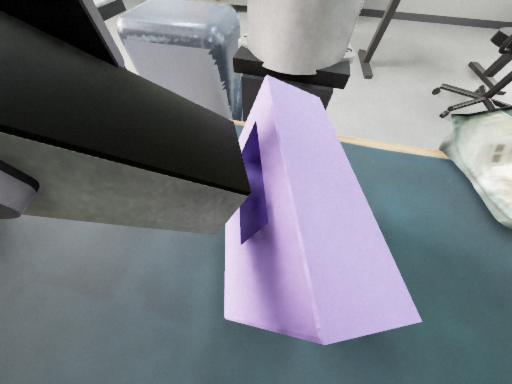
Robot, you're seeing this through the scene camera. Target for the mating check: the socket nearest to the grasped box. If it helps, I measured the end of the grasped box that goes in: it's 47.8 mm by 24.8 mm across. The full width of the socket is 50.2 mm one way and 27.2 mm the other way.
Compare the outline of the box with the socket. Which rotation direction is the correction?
Clockwise
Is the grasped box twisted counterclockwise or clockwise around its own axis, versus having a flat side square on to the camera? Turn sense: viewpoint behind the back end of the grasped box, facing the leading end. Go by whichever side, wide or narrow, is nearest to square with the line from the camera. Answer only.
clockwise
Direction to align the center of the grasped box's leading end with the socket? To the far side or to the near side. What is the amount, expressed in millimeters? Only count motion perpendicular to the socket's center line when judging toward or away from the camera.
near side, 0.7 mm
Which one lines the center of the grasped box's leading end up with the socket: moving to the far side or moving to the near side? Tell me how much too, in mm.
near side, 0.7 mm
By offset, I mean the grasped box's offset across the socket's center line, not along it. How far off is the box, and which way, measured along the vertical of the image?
2.1 mm toward the top
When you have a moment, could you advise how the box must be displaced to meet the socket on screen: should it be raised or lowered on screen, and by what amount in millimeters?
Lowered, 2.1 mm
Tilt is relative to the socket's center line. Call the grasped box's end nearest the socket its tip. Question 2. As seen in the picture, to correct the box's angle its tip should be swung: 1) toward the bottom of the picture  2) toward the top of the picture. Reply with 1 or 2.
2
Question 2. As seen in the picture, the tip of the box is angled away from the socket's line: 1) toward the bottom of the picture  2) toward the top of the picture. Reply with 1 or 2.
1
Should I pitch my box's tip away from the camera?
No.
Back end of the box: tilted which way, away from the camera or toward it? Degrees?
Toward the camera, 8°
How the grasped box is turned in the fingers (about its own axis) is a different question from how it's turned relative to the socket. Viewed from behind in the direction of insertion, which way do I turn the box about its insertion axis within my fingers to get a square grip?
Clockwise
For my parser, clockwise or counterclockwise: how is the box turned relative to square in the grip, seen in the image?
counterclockwise
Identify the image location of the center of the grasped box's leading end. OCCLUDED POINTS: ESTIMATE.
(227, 171)
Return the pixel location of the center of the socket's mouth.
(248, 180)
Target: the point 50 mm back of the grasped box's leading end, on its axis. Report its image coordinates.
(67, 119)
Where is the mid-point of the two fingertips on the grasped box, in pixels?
(39, 105)
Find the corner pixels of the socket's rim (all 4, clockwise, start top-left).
(256, 119), (268, 222), (240, 245), (237, 158)
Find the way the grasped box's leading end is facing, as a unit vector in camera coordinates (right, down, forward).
[0.83, 0.24, 0.50]
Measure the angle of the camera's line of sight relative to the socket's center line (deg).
71°
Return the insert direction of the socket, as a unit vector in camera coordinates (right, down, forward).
[0.92, 0.14, 0.37]
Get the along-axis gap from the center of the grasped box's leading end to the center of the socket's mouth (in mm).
9.9 mm
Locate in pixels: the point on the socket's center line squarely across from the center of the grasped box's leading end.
(226, 176)
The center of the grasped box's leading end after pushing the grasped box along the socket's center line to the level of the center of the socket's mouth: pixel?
(248, 175)
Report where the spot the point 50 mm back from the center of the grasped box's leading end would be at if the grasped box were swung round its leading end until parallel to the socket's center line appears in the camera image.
(75, 143)
